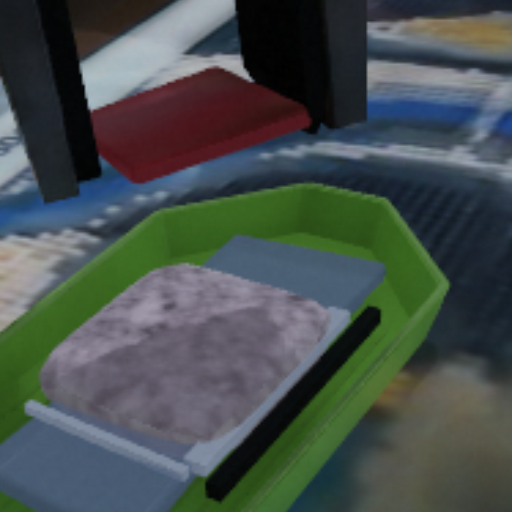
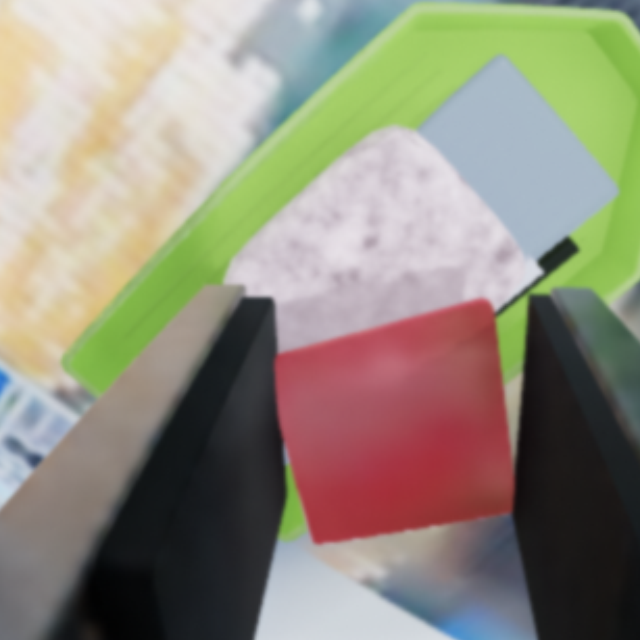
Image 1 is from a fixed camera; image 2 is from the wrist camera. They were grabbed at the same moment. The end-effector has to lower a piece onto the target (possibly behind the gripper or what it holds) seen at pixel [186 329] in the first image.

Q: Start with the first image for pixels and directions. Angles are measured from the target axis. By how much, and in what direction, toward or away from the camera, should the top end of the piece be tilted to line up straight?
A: 3° toward the camera
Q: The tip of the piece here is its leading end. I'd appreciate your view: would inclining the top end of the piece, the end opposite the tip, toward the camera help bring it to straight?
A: Yes
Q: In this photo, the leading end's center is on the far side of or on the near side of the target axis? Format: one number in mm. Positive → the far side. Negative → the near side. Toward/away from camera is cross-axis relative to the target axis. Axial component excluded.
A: -2
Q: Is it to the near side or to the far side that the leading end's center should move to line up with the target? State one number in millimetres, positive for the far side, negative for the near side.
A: 2
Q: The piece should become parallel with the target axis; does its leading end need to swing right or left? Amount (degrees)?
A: left, 5°
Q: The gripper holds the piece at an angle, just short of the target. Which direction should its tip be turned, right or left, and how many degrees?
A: Left, 5 degrees
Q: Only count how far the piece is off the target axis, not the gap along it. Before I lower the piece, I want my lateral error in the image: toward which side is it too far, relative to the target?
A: The right.
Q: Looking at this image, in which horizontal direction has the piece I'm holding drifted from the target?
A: To the right.
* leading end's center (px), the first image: (181, 128)
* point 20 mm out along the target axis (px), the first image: (178, 200)
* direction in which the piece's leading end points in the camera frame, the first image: [0.21, 0.85, 0.48]
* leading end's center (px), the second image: (395, 425)
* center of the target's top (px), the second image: (376, 286)
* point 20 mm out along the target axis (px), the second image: (385, 356)
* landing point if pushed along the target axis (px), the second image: (378, 300)
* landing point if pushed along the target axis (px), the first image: (192, 337)
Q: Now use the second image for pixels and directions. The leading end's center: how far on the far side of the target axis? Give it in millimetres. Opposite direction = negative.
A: 2
